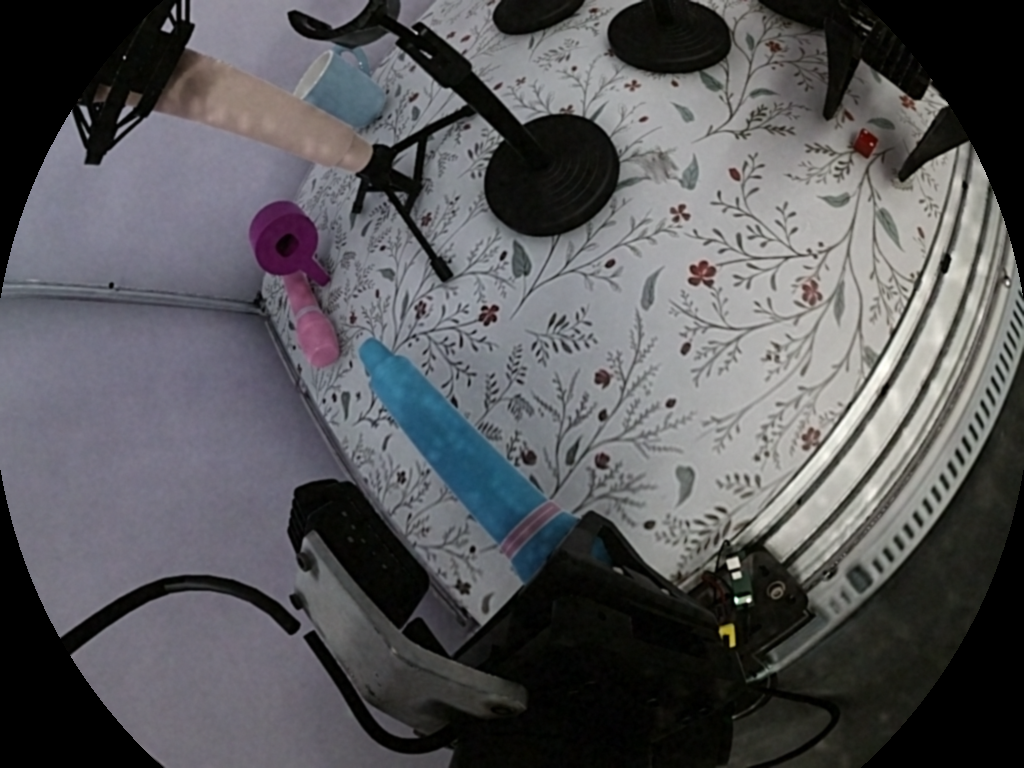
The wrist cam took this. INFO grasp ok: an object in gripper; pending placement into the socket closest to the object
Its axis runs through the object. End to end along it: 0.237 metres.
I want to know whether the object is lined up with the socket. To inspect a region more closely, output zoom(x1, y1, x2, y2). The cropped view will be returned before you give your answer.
zoom(230, 160, 530, 460)
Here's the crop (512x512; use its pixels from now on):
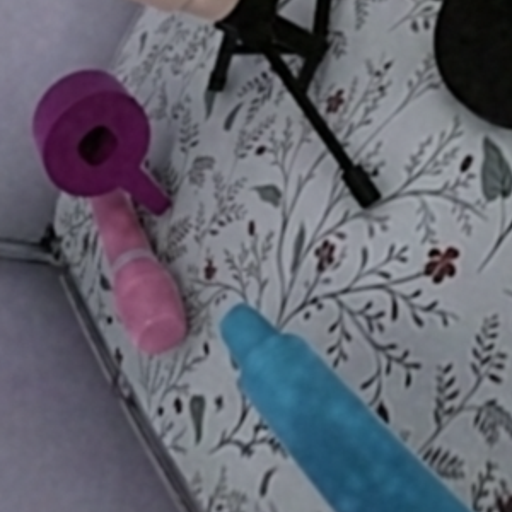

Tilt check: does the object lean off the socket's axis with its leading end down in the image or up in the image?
down

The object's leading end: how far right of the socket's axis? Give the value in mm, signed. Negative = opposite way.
+8.4

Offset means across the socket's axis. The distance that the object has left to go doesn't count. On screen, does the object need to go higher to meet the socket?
No

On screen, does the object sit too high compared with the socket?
Yes
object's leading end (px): (236, 319)
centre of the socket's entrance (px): (98, 146)
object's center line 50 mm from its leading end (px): (293, 388)
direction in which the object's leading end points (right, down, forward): [-0.67, -0.58, 0.46]
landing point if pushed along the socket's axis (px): (106, 134)
